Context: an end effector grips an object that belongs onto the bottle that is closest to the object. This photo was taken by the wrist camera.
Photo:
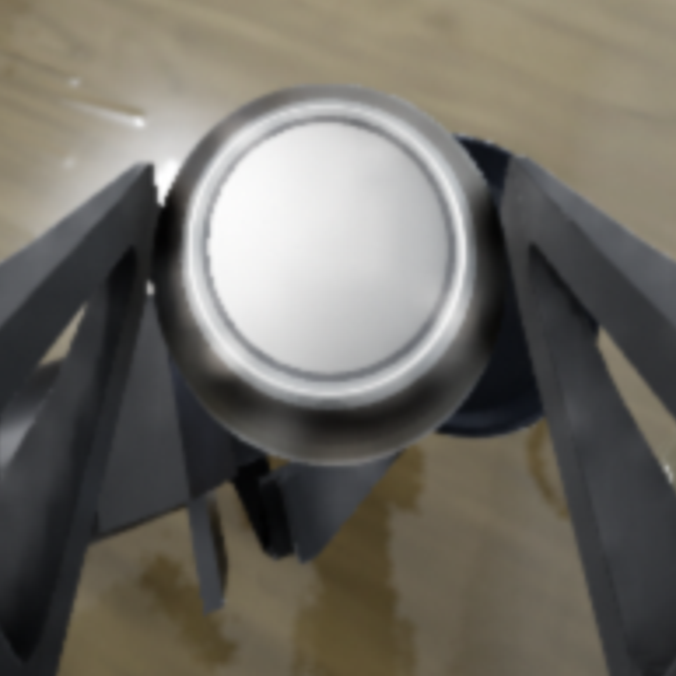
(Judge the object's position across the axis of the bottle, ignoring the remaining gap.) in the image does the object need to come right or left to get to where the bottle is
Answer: right
